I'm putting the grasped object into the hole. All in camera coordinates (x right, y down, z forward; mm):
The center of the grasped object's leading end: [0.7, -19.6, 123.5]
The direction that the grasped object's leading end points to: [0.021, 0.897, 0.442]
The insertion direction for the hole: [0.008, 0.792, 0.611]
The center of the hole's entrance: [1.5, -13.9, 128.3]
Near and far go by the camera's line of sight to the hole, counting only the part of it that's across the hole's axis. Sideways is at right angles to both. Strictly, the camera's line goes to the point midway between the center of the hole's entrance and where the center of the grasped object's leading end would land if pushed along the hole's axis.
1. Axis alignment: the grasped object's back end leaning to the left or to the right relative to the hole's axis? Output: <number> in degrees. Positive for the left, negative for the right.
+1
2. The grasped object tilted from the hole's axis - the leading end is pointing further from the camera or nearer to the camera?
nearer
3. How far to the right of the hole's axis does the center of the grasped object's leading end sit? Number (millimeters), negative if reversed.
-0.7
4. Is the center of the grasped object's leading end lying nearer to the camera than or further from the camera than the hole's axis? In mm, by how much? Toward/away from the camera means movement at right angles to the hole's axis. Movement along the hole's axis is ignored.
nearer, 0.4 mm
